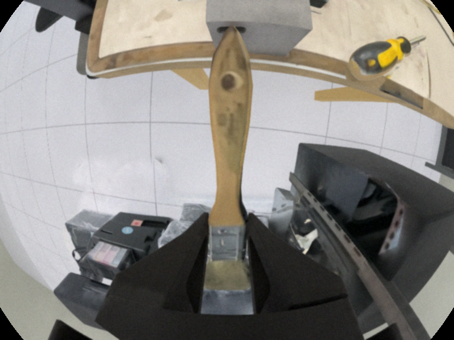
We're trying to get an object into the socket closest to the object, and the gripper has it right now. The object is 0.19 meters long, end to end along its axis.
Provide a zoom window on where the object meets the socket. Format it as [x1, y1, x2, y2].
[190, 0, 320, 130]
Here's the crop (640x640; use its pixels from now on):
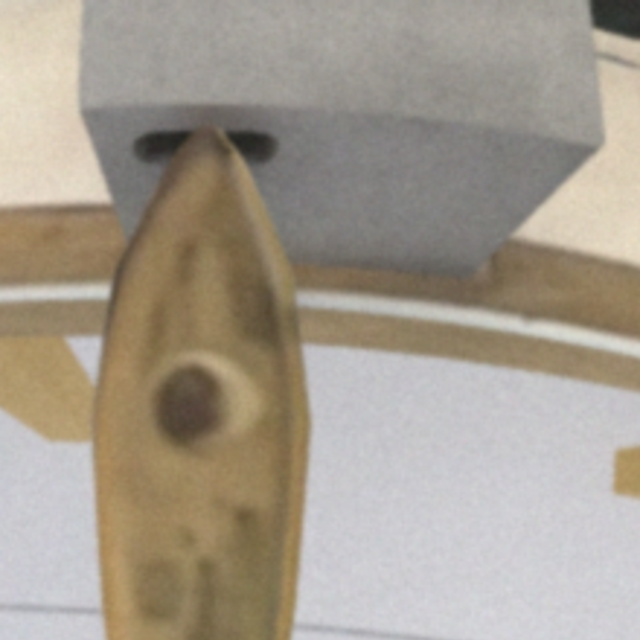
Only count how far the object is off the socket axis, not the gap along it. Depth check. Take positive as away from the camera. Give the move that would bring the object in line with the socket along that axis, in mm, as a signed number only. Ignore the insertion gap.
+6.6
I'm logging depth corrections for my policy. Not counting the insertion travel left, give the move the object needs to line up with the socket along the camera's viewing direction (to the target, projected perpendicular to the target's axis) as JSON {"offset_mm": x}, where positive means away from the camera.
{"offset_mm": 6.6}
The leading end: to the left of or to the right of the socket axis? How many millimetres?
right, 0.2 mm
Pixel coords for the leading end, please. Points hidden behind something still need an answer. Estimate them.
x=206, y=132
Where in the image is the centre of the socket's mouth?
x=205, y=148
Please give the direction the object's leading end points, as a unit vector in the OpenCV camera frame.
[0.01, -0.95, -0.31]
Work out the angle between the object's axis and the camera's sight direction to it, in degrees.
63°
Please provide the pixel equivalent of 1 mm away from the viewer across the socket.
3.3
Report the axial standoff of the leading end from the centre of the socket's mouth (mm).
1.0 mm
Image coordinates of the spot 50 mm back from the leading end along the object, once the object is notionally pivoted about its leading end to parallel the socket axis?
x=202, y=566
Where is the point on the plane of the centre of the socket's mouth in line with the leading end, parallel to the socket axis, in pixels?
x=206, y=125
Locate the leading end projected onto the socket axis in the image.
x=205, y=155
